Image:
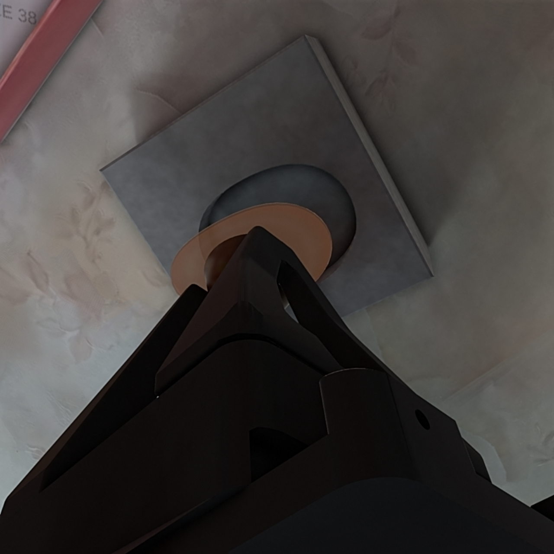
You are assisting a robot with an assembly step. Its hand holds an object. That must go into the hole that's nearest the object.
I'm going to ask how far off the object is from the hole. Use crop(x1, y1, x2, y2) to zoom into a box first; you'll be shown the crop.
crop(80, 140, 400, 460)
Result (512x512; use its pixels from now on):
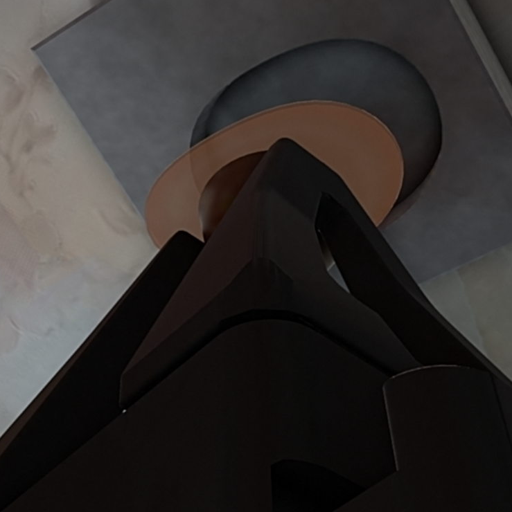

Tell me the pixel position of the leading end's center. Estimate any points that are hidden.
(273, 195)

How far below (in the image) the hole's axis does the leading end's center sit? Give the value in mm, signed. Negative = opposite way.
+6.6

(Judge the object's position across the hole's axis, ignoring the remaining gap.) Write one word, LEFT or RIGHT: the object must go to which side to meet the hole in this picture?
RIGHT

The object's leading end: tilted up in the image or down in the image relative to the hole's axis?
Up

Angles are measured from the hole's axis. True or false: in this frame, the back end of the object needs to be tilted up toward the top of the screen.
True

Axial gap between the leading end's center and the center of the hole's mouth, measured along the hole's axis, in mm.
9.8 mm

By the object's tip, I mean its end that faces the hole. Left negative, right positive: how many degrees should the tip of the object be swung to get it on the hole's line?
17°

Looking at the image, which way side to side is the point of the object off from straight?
Left

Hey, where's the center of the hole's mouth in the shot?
(312, 148)

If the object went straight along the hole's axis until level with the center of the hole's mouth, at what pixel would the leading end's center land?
(285, 179)

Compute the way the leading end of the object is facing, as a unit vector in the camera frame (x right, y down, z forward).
[-0.12, -0.67, 0.73]
